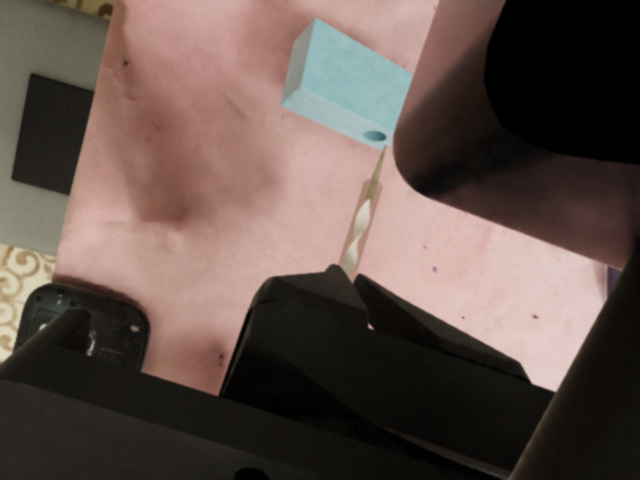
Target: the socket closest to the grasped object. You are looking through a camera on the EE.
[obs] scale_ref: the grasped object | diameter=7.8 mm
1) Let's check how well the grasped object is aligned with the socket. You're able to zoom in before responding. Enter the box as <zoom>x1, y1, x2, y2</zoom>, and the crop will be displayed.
<zoom>330, 110, 430, 210</zoom>
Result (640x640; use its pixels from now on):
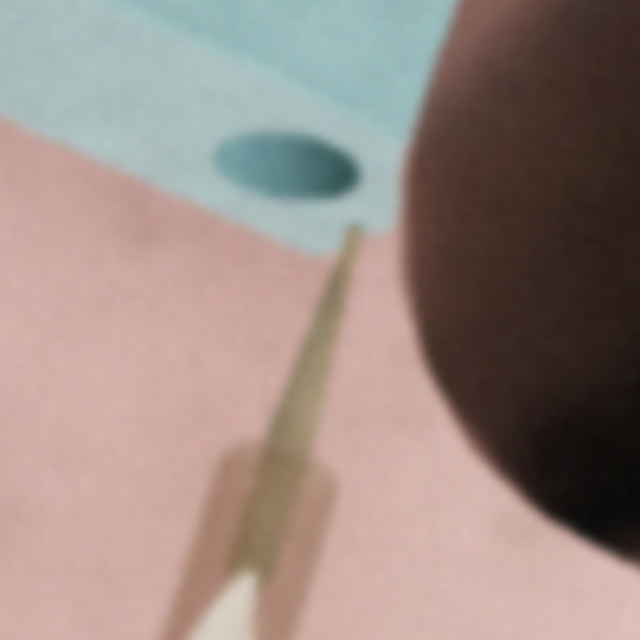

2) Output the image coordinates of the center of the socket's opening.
[286, 167]

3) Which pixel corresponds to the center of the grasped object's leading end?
[357, 225]

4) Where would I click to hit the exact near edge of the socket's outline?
[291, 133]

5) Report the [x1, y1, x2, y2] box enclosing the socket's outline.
[212, 131, 360, 201]

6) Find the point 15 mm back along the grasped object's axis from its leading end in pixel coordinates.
[290, 440]

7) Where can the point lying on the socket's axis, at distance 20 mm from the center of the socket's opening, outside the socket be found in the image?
[234, 463]

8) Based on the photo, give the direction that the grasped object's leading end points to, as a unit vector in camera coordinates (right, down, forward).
[0.31, -0.92, 0.23]

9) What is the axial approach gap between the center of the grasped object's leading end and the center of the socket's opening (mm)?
4.2 mm

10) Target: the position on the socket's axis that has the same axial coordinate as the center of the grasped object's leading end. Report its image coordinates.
[275, 229]

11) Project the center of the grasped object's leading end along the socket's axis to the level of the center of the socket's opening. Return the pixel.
[367, 163]

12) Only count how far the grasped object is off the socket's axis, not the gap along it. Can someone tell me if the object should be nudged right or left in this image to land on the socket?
It should be nudged left.

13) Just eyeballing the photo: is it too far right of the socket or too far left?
It's too far right.

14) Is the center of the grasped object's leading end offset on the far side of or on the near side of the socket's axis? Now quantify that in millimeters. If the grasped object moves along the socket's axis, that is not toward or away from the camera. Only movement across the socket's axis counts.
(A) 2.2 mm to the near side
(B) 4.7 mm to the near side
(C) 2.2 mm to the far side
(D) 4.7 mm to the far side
A

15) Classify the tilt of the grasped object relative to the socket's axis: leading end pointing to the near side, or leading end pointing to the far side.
Far side
